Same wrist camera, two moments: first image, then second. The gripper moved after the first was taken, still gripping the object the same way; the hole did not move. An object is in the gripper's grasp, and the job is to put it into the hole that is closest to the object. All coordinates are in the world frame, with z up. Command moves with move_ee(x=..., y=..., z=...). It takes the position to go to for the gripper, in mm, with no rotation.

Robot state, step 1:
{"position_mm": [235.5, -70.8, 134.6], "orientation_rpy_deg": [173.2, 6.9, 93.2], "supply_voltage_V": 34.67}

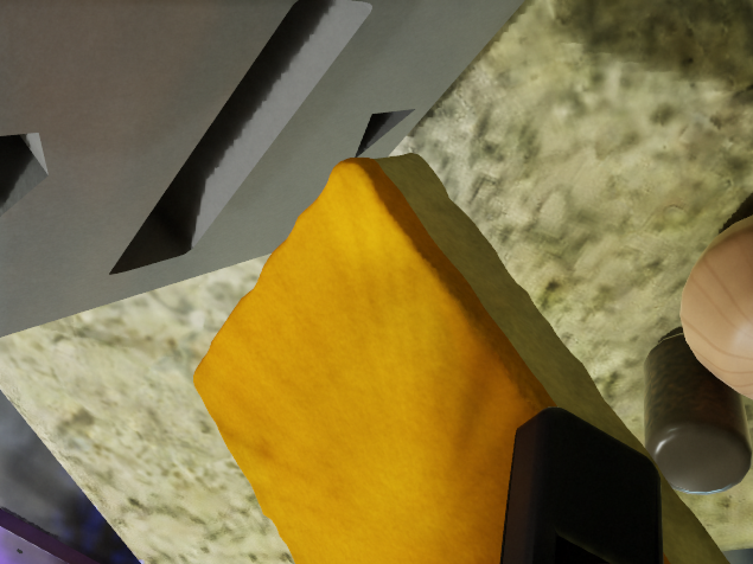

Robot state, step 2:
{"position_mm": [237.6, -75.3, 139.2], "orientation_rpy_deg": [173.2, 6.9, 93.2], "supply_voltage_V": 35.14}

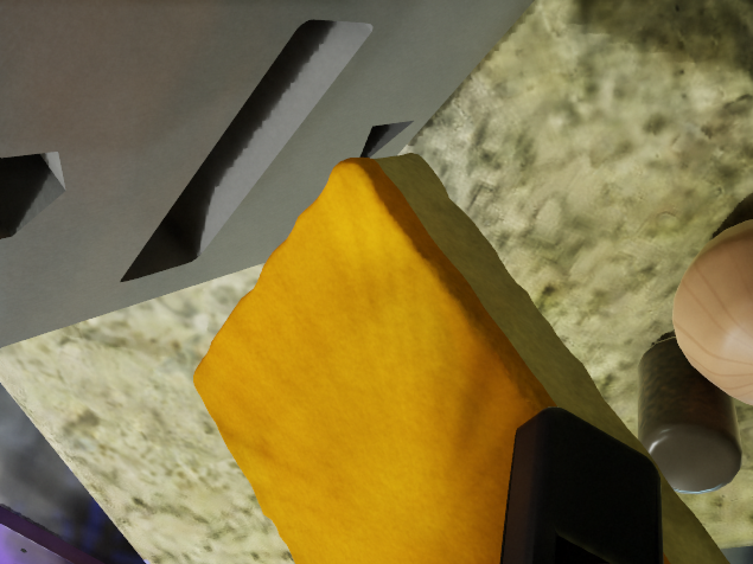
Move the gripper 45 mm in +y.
move_ee(x=237.6, y=-30.3, z=139.2)
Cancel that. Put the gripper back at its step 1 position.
move_ee(x=235.5, y=-70.8, z=134.6)
